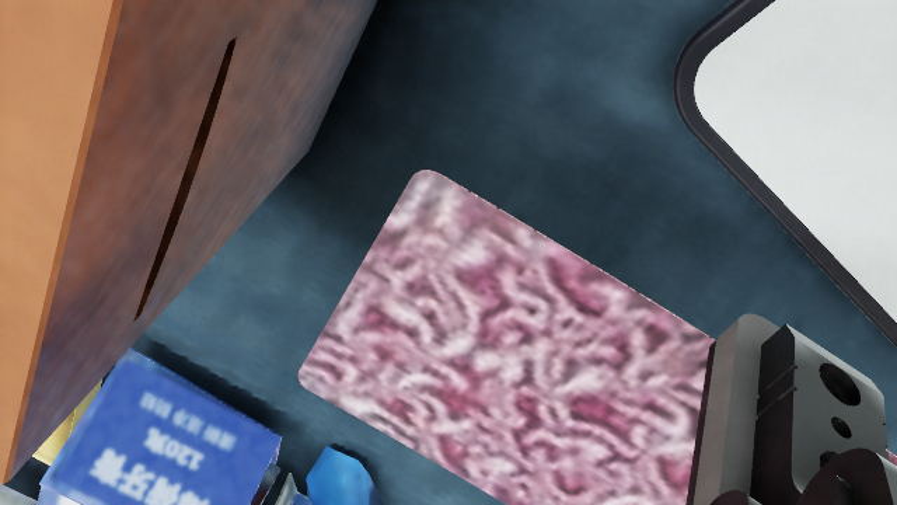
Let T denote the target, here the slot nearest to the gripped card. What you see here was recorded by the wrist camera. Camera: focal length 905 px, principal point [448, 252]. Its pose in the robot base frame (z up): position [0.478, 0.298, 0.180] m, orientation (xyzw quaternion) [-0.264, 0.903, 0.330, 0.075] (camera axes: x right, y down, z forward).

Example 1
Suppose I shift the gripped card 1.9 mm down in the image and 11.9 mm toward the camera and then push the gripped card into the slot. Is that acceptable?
Yes. It's already straight, so go ahead.

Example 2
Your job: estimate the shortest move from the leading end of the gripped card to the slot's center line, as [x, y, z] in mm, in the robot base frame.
[0.0, -7.0, 9.8]

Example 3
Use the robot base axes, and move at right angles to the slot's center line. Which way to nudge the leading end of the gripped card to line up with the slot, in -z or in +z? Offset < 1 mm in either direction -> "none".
+z

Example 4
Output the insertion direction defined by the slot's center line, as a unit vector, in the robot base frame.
[1.00, 0.00, 0.00]

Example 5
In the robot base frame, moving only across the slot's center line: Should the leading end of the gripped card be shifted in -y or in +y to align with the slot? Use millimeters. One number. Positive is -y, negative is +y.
+7.0
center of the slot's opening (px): [182, 194]
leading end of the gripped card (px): [349, 283]
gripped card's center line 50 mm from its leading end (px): [607, 440]
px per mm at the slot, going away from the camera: 1.6
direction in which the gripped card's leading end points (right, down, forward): [-0.85, -0.52, -0.05]
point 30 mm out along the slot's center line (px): [354, 300]
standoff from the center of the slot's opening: 27.7 mm
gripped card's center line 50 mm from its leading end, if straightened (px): [607, 442]
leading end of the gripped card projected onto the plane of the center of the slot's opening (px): [204, 193]
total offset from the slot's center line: 12.0 mm
